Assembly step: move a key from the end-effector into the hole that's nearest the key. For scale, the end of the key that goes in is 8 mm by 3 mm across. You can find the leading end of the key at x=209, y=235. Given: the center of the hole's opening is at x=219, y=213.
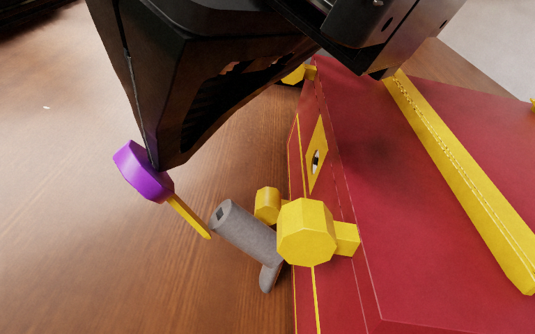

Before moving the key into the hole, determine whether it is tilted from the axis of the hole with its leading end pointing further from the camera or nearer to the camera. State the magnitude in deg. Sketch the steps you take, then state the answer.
If it were straight, the key would be seen about 68° from end-on
It's seen about 64° from end-on
Its back end leans 68 - 64 = 4° nearer to the camera, so its leading end points further from the camera
Answer: further, 4 deg
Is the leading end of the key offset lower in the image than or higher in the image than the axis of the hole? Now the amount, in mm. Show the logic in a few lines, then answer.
Leading end at x=209, y=235, hole at x=219, y=213
Gap along the axis ≈ 0.5 mm
Pushed straight in, it lands at x=210, y=236
Its miss has a component of 23.6 px toward the bottom of the picture
Scale that way ≈ 2.21 px/mm
Offset = 23.6 / 2.21 = 10.7 mm
Answer: lower, 10.7 mm
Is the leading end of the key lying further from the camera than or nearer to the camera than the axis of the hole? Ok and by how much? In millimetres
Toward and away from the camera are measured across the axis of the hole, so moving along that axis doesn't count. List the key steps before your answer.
Leading end at x=209, y=235, hole at x=219, y=213
Gap along the axis ≈ 0.5 mm
Pushed straight in, it lands at x=210, y=236
Its miss has a component of 5.3 px nearer to the camera
Scale that way ≈ 0.78 px/mm
Offset = 5.3 / 0.78 = 6.8 mm
Answer: nearer, 6.8 mm
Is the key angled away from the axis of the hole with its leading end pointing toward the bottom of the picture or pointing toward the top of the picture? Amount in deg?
down, 11 deg
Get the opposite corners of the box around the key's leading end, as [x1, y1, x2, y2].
[207, 230, 212, 240]
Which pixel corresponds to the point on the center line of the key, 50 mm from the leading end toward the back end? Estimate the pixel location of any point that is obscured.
x=128, y=154
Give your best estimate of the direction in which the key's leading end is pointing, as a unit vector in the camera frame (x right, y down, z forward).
[0.57, 0.72, 0.40]
